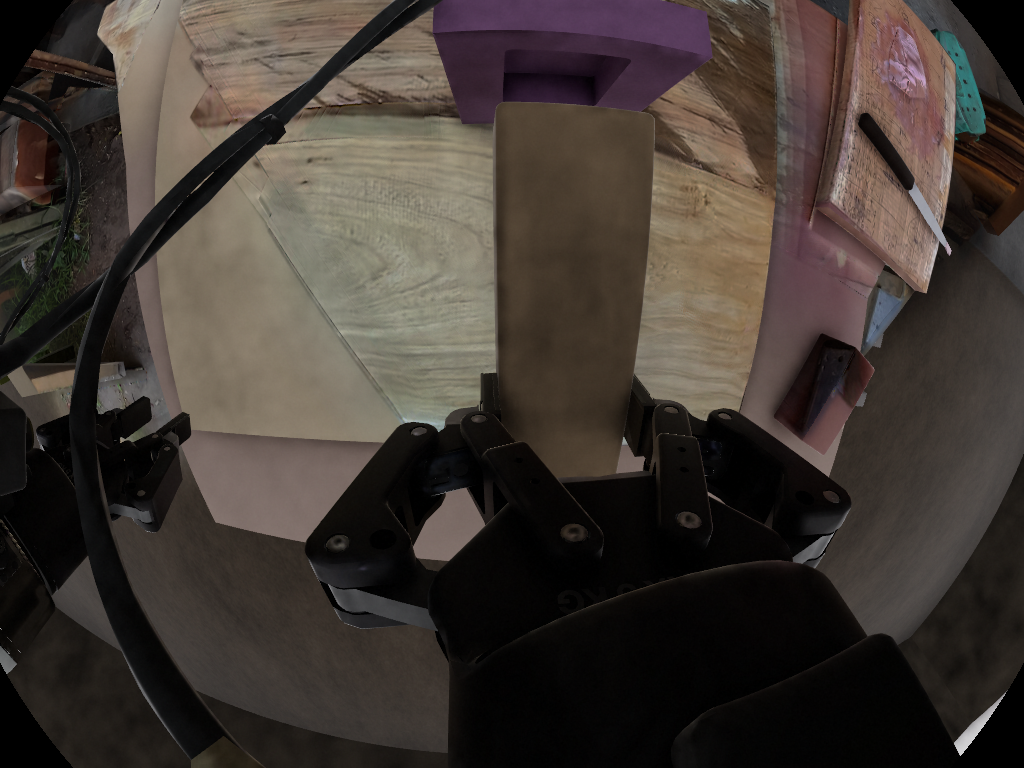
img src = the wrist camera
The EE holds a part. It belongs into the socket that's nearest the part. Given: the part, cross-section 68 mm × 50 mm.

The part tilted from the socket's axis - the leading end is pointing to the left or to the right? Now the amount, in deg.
1° right

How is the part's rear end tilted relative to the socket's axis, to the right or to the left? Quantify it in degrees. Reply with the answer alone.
1° left

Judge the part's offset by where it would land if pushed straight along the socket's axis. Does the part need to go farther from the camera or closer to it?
Farther from the camera, by 34 mm.

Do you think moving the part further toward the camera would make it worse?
Yes

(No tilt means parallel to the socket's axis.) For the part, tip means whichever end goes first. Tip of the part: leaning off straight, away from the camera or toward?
Toward

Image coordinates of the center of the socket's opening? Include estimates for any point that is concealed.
[558, 81]

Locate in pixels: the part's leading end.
[560, 119]

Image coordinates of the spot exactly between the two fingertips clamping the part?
[555, 388]

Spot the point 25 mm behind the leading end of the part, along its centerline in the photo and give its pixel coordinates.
[559, 181]

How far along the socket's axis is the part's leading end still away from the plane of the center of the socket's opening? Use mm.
31 mm

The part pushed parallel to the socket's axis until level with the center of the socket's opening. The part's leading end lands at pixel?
[558, 51]
